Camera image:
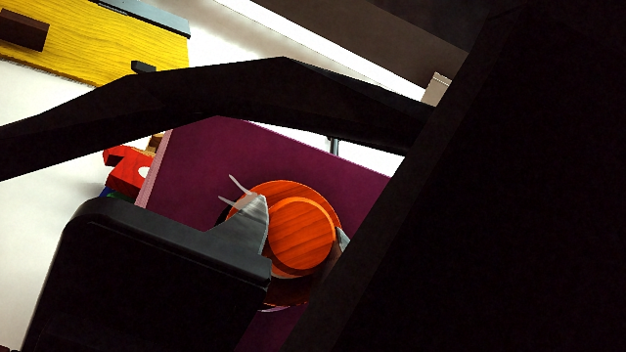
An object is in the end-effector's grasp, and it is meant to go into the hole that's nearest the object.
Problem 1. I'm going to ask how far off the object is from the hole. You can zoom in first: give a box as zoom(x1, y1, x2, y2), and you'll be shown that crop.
zoom(170, 110, 390, 330)
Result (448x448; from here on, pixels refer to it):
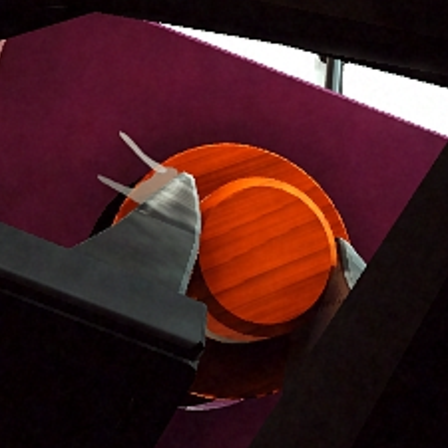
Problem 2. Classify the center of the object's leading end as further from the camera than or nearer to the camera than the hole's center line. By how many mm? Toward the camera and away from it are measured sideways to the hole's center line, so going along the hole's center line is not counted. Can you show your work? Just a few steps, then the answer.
Leading end at [229, 270], hole at [201, 283]
Gap along the axis ≈ 10.1 mm
Pushed straight in, it lands at [206, 275]
Its miss has a component of 6.4 px further from the camera
Scale that way ≈ 6.32 px/mm
Offset = 6.4 / 6.32 = 1.0 mm
Final answer: further, 1.0 mm
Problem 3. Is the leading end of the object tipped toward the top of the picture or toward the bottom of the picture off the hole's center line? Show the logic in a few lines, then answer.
Leading end at [229, 270]
10 mm back along its center line: [251, 260]
If it were straight, that would be at [255, 265]
The difference has a component of 5.4 px toward the top of the picture
At about 7.48 px/mm, that's 5.4 / 7.48 = 0.7 mm
Its tail end leans asin(0.7 / 10) = 4° that way, so its leading end points toward the bottom of the picture
Final answer: down
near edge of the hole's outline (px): [81, 307]
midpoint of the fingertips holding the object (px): [253, 234]
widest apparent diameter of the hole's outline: 246 px
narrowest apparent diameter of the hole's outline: 232 px
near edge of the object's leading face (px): [105, 294]
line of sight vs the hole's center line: 19°
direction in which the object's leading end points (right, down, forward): [-0.34, 0.25, 0.91]
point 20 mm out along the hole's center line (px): [249, 275]
